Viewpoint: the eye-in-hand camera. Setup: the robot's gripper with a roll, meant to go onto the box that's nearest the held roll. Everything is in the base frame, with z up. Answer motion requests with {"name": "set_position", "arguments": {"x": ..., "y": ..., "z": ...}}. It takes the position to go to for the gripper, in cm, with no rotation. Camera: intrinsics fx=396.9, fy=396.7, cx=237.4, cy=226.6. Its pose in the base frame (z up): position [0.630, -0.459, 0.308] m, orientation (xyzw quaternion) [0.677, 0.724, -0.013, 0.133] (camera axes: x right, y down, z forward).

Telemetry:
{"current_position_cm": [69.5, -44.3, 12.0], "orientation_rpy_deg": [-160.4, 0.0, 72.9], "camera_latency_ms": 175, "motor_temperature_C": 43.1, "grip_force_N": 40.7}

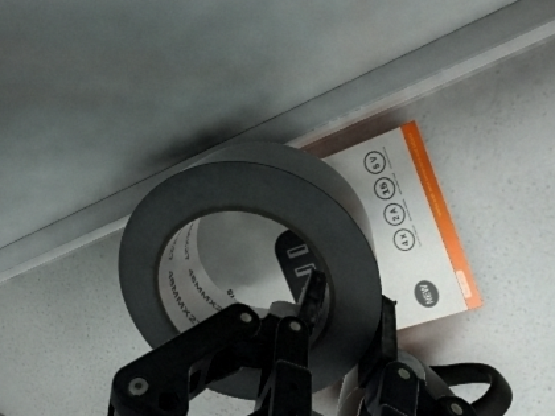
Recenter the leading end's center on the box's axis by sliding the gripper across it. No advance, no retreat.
{"name": "set_position", "arguments": {"x": 71.6, "y": -42.2, "z": 12.0}}
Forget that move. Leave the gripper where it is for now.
{"name": "set_position", "arguments": {"x": 69.5, "y": -44.3, "z": 12.0}}
